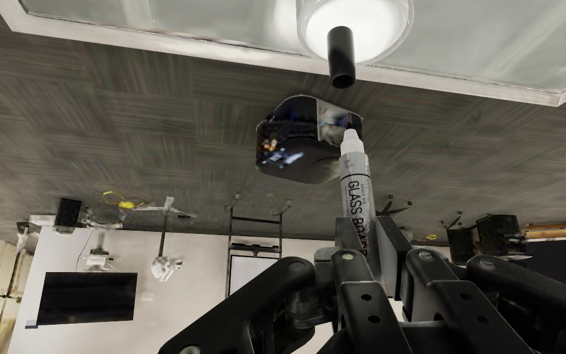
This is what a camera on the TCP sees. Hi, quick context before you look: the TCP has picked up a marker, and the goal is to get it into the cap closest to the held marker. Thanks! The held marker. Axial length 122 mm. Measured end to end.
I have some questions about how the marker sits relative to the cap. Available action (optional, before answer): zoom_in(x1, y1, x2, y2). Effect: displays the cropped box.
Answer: zoom_in(270, 20, 440, 190)
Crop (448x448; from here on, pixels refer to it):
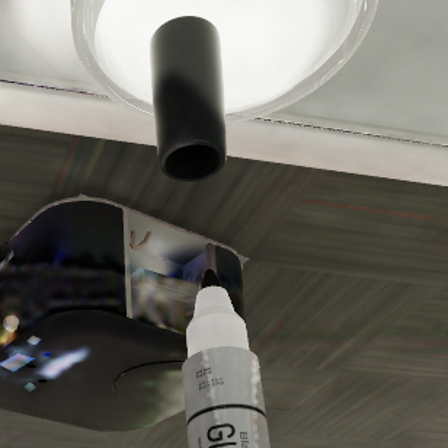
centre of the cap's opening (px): x=192, y=162
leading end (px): x=209, y=270
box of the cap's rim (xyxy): [164, 144, 220, 179]
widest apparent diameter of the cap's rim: 57 px
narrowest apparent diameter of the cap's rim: 34 px
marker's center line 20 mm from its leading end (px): x=217, y=348
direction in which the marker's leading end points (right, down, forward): [-0.01, -0.89, 0.46]
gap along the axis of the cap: 35 mm
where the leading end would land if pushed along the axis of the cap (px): x=199, y=141
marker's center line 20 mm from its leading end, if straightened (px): x=215, y=352
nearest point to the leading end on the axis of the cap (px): x=201, y=288
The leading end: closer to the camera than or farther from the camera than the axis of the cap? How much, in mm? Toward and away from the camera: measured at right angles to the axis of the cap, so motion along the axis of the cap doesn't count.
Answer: 7 mm closer
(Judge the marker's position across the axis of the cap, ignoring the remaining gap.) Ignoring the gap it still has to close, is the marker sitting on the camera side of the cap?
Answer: Yes
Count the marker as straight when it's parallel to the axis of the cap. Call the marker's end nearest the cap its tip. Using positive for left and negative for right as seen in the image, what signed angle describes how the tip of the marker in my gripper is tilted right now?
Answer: 1.8°
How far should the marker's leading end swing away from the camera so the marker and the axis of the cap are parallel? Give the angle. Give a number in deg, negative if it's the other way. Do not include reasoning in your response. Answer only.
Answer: -4.9
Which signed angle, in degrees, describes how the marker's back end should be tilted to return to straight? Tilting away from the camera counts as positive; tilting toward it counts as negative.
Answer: +4.9°
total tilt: 5.3 degrees
